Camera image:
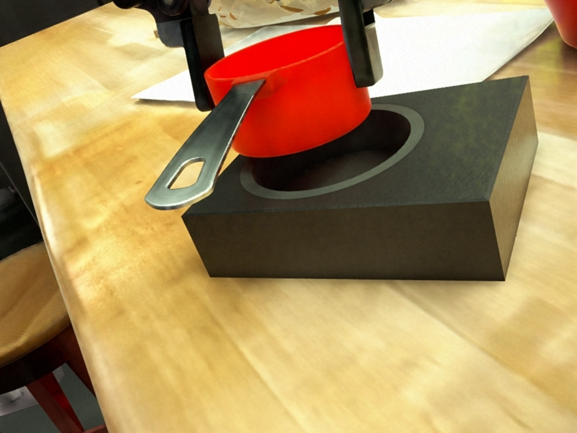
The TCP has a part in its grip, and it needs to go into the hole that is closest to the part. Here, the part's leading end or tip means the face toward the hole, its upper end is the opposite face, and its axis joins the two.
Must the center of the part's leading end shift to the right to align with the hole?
Yes

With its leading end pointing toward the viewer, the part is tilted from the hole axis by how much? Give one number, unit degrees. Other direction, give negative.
3

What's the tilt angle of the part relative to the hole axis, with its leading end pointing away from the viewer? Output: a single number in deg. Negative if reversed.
-3

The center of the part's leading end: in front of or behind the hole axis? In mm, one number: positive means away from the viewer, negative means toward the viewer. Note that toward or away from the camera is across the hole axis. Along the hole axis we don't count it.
15.3

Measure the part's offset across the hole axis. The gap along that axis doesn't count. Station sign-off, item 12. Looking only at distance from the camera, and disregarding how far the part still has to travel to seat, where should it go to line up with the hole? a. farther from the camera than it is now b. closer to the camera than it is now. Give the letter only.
b

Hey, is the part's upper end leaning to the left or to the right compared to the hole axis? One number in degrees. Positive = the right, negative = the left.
2

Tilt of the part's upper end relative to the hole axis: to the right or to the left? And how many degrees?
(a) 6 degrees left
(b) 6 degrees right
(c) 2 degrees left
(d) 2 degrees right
d
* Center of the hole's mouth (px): (329, 147)
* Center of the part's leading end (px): (301, 127)
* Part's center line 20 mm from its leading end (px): (287, 81)
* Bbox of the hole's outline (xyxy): [251, 109, 410, 191]
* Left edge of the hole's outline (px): (251, 173)
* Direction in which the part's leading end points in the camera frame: [0.28, 0.86, 0.43]
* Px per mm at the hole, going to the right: 2.5
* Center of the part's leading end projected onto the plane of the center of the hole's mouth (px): (305, 140)
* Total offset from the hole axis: 17.4 mm
